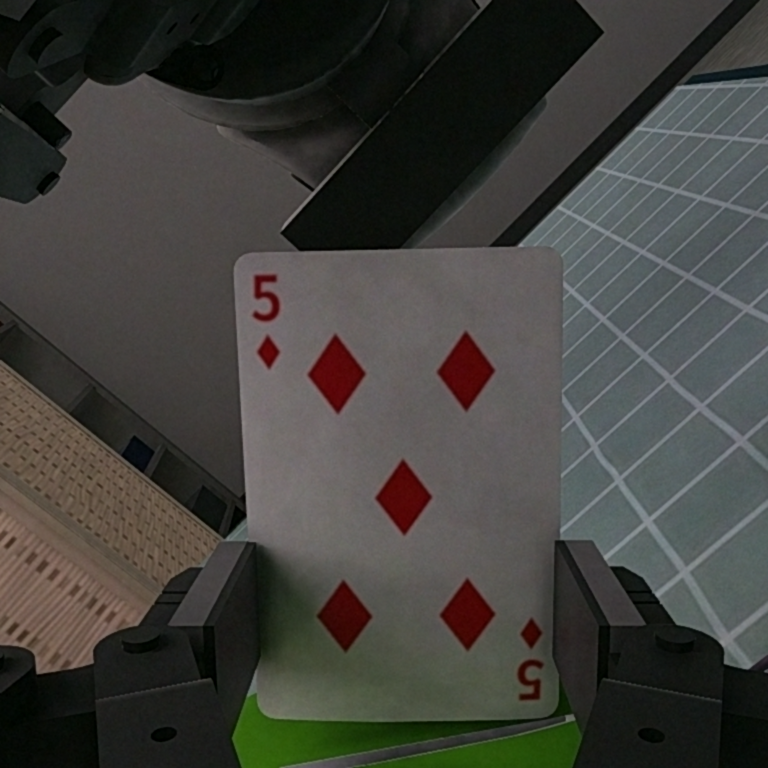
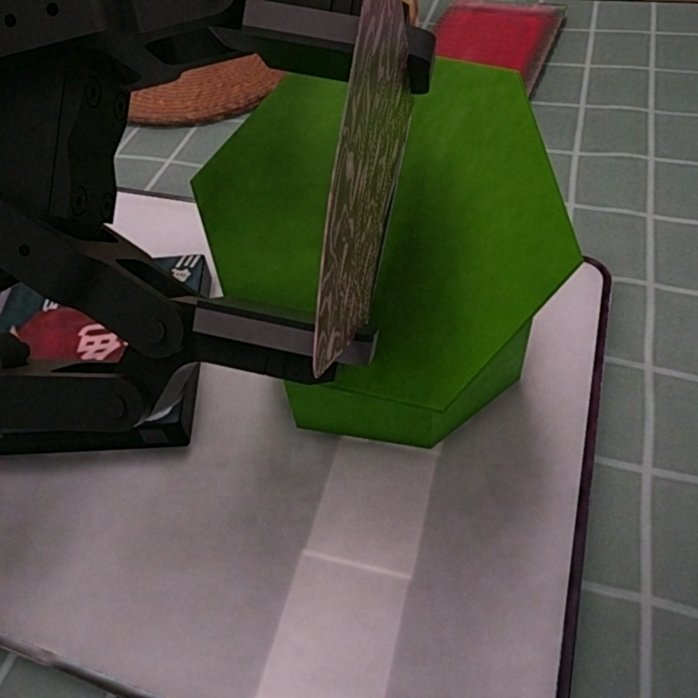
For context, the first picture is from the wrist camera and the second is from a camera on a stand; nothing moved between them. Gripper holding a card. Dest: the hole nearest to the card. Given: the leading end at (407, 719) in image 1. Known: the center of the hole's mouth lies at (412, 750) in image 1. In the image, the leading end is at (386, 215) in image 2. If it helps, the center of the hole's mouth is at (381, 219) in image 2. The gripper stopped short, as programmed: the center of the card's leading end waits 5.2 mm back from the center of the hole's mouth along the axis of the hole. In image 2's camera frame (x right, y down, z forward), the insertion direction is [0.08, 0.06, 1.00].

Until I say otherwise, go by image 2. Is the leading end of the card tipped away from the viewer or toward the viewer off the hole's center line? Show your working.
If it were straight, the card would be seen about 15° from end-on
It's seen about 6° from end-on
Its rear end leans 15 - 6 = 9° toward the viewer, so its leading end points away from the viewer
So: away
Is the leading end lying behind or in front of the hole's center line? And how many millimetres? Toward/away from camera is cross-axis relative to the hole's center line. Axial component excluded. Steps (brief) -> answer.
Image 2: leading end at (386, 215), hole at (381, 219)
Image 1: leading end at (407, 719), hole at (412, 750)
Let g be the gap along the axis, d the offset away from image 2's camera, and s the offset to the right in image 2
s ≈ 1.5 mm
In image 2 it looks 0.8 mm out along the axis: 0.26 g + 0.97 d - 0.02 s = 0.8
In image 1 it looks 5.2 mm out along the axis: 0.84 g - 0.09 d + 0.53 s = 5.2
Solving: g = 5.2 mm, d = -0.5 mm
So: 0.5 mm in front
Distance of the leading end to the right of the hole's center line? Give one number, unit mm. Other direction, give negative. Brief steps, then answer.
Leading end at (386, 215), hole at (381, 219)
Gap along the axis ≈ 5.2 mm
Pushed straight in, it lands at (387, 221)
Its miss has a component of 5.9 px to the right
Scale that way ≈ 3.86 px/mm
Offset = 5.9 / 3.86 = 1.5 mm
So: 1.5
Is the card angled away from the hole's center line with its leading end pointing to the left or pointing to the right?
right
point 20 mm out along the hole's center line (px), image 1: (389, 650)
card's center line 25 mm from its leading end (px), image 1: (404, 591)
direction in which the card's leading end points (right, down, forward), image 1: [0.02, 0.99, 0.17]
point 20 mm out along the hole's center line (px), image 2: (379, 196)
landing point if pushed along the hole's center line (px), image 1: (412, 744)
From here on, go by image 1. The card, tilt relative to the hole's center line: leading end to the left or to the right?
left
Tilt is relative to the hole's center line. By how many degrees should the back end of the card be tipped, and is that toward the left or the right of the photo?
11°, toward the left.
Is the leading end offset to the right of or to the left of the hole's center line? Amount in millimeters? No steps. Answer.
0.3 mm right
